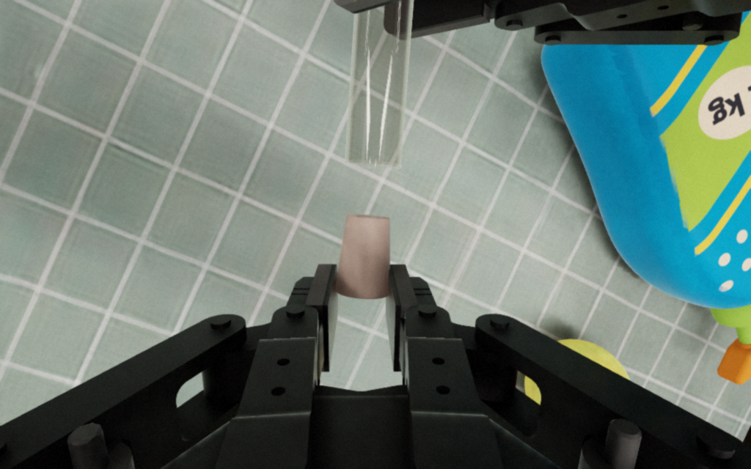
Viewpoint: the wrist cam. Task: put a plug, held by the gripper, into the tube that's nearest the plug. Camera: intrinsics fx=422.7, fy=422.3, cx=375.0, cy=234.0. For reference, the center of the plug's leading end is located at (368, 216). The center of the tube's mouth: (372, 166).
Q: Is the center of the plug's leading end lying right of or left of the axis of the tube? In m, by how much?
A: Left, 0.0003 m
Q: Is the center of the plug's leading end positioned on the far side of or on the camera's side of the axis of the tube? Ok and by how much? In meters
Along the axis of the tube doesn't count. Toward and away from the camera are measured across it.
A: Unclear from this view: probably between 0.0170 m to the camera's side and 0.0090 m to the far side. A closer look or another angle would help.
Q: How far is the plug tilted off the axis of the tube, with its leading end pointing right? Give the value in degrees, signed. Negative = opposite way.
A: 0
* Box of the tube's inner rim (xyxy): [347, 164, 397, 169]
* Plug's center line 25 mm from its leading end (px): (363, 285)
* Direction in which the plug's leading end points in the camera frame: [0.08, -0.99, -0.09]
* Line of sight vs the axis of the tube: 87°
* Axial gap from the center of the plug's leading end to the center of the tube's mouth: 0.0170 m
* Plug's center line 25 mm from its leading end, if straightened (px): (363, 285)
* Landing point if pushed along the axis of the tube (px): (371, 167)
